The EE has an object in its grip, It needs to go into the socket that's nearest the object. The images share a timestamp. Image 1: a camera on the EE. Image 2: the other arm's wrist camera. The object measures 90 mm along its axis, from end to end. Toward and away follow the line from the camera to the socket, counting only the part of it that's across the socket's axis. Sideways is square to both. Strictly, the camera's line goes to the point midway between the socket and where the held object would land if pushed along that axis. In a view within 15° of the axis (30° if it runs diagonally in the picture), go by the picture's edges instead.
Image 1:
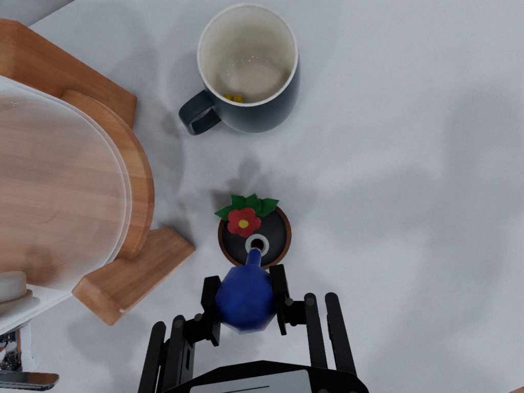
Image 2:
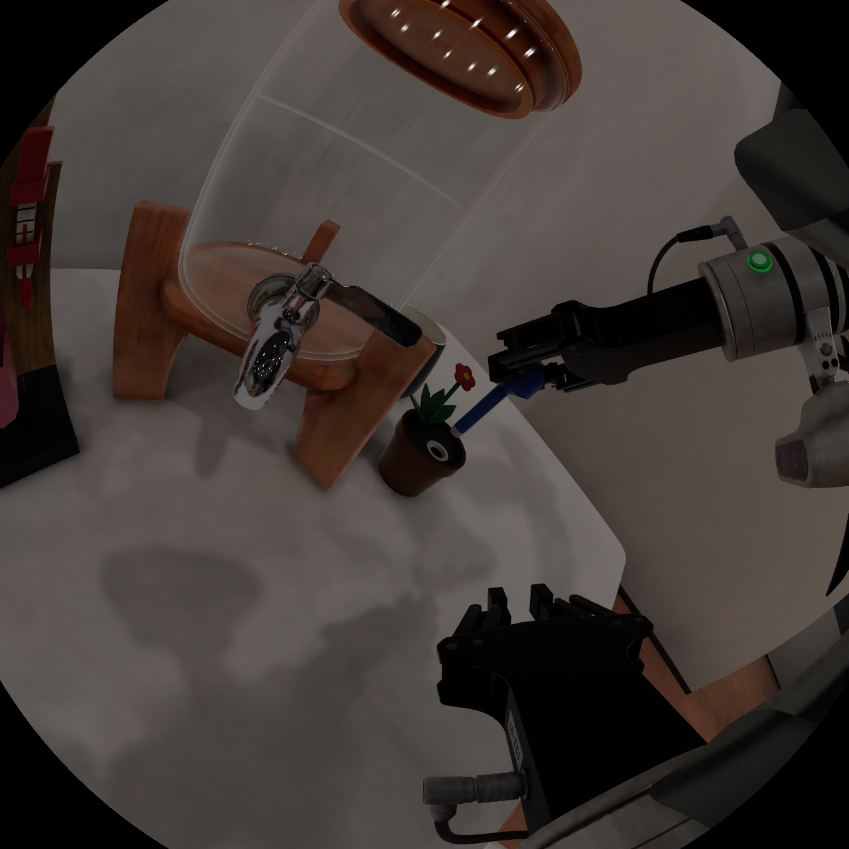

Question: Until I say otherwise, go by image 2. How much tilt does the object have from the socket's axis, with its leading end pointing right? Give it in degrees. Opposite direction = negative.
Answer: -4
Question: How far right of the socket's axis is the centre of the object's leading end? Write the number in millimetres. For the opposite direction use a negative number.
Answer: 0
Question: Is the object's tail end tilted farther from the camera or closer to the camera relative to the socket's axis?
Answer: closer
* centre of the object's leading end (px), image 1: [255, 252]
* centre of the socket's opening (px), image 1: [257, 245]
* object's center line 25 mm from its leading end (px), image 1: [253, 263]
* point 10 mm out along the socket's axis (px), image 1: [256, 248]
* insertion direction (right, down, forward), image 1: [0.04, -0.05, 1.00]
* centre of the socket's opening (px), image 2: [437, 450]
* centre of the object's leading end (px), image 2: [454, 433]
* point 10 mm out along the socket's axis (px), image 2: [444, 443]
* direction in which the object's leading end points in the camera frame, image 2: [-0.59, 0.58, 0.56]
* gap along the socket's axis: 23 mm
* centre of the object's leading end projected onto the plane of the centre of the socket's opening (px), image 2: [437, 450]
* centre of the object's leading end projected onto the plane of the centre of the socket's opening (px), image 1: [256, 245]
